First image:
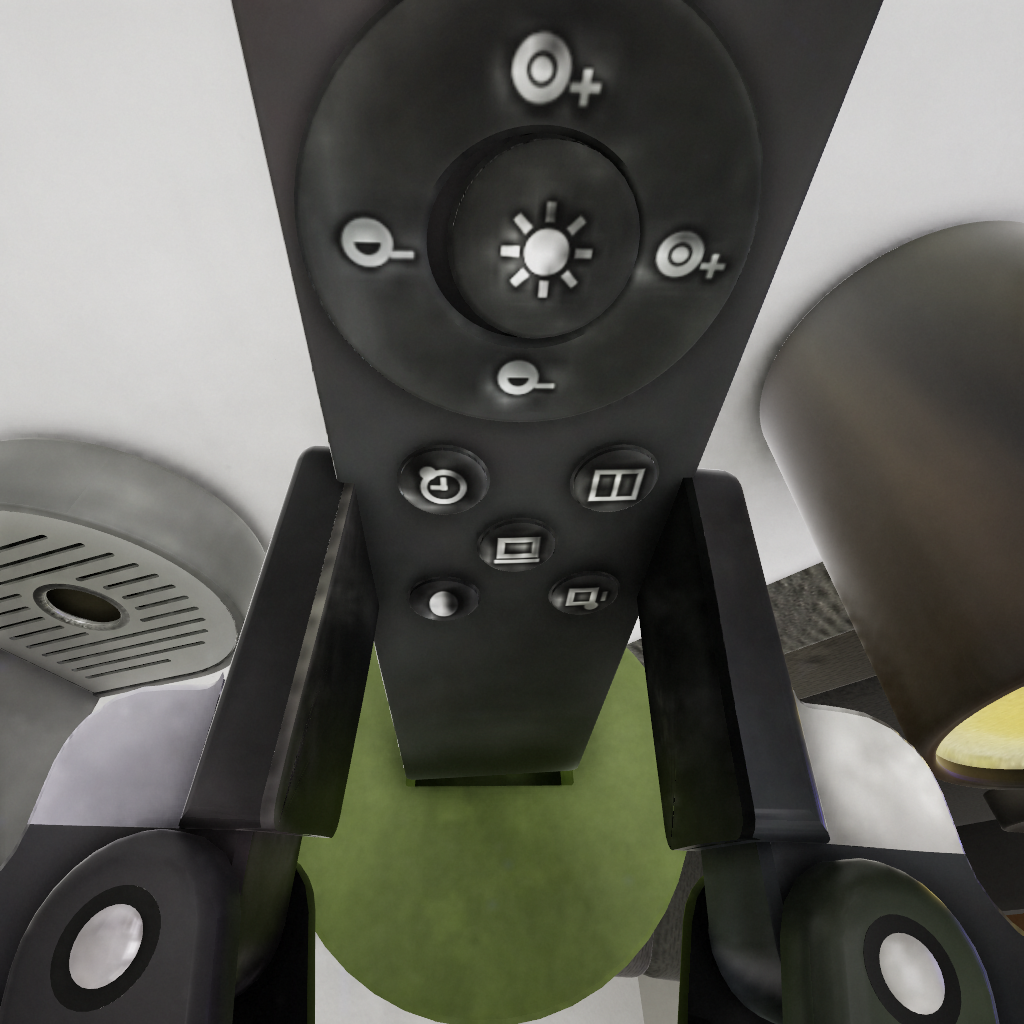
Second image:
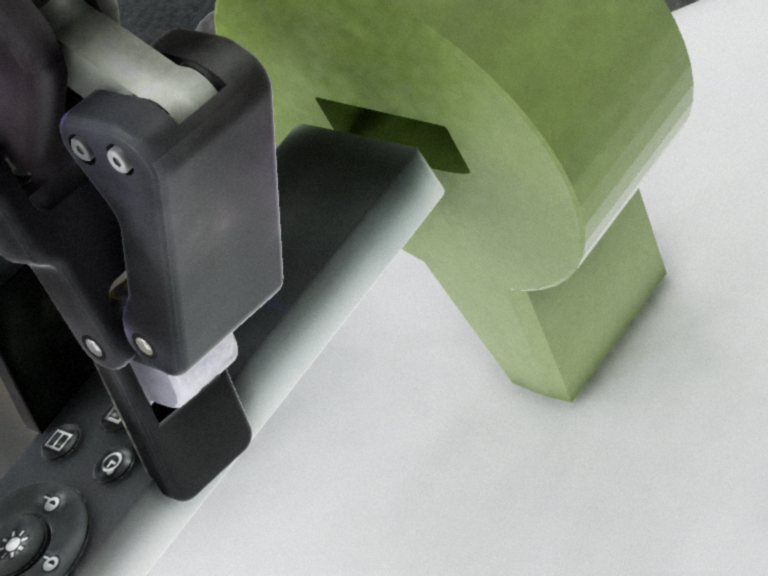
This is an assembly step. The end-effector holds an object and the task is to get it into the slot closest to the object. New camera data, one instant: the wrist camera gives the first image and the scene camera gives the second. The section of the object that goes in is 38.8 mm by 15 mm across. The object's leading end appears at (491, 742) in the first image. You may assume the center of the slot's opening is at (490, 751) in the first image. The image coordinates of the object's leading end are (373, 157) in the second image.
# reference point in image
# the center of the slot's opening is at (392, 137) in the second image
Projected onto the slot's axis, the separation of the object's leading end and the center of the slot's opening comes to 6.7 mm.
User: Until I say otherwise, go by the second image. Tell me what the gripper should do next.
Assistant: Roll the object 3.2° clockwise, as seen from its rear end. Then guide it straight in.

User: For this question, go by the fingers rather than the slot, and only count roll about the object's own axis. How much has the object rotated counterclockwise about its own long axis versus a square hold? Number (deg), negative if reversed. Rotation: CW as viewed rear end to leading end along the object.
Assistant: 5.1
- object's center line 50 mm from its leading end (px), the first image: (502, 623)
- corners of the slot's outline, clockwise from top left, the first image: (412, 719), (567, 719), (574, 785), (405, 786)
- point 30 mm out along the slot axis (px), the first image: (494, 696)
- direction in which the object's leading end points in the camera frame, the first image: [-0.06, 0.71, 0.70]
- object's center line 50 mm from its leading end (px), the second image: (232, 331)
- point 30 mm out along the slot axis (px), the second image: (310, 236)
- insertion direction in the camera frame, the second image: [0.58, -0.72, 0.38]
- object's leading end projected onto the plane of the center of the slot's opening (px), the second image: (391, 135)
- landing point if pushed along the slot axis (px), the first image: (491, 753)
